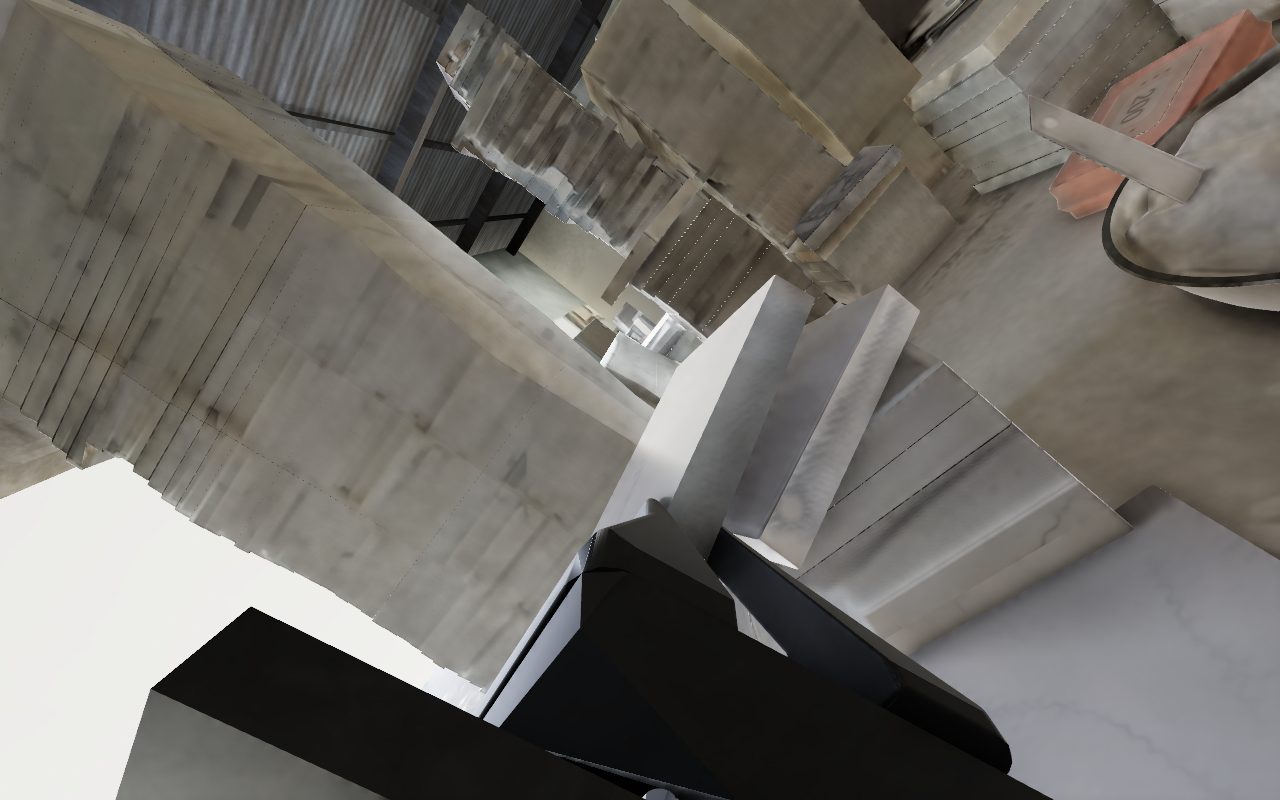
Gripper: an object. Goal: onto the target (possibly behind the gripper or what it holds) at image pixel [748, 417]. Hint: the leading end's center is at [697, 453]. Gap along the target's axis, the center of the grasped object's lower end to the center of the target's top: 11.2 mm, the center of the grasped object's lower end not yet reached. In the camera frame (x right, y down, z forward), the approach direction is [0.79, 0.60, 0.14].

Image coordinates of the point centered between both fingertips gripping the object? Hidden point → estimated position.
[671, 527]

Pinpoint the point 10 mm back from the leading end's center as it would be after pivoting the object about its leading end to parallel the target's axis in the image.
[676, 437]

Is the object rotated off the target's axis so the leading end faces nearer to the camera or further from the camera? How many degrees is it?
2.1° nearer

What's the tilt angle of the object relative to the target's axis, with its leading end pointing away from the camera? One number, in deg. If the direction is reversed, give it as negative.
-2.1

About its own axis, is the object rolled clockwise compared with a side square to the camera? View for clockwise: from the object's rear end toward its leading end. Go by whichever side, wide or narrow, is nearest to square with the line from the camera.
No

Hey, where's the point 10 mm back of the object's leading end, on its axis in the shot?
[674, 440]

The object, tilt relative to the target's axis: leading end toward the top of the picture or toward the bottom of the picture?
Up

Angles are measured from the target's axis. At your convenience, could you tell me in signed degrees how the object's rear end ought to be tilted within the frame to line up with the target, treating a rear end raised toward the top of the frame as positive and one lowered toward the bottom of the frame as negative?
+7.2°

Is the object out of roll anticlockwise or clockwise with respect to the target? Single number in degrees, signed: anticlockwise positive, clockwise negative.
2.7

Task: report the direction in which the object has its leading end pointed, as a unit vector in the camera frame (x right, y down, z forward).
[0.86, 0.50, 0.10]

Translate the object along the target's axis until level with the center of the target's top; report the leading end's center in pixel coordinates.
[719, 469]

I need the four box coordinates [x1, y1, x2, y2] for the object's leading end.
[611, 293, 817, 602]

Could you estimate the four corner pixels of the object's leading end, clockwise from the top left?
[700, 382], [817, 293], [689, 602], [611, 566]

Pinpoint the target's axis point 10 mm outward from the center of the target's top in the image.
[729, 402]

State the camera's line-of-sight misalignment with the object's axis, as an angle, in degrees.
75.0

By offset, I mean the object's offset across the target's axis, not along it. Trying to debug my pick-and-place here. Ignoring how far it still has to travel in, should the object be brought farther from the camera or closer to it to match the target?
Farther

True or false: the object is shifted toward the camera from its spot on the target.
True
